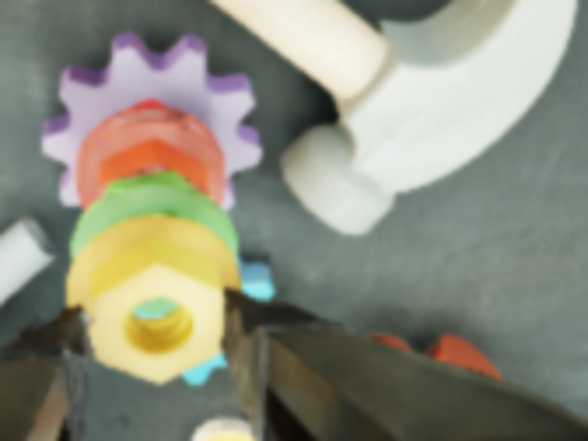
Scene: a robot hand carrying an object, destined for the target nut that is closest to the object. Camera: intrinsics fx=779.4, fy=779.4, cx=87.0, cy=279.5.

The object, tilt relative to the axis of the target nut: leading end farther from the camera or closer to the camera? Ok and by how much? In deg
8° farther
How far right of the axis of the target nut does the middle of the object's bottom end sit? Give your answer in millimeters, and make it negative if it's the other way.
0
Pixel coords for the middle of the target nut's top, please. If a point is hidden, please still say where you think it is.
(153, 255)
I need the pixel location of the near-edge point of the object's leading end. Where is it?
(150, 213)
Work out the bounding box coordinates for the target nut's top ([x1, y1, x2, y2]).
[71, 185, 238, 316]
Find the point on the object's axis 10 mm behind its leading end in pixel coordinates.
(157, 319)
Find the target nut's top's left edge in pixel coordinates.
(70, 257)
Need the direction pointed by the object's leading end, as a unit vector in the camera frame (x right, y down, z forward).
[-0.01, -0.53, 0.85]
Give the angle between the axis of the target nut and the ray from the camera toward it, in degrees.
38
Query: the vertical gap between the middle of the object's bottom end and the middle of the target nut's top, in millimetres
11
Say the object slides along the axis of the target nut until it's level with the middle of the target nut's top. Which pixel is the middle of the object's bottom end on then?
(152, 256)
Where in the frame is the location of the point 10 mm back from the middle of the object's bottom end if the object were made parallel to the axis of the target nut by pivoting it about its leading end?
(153, 325)
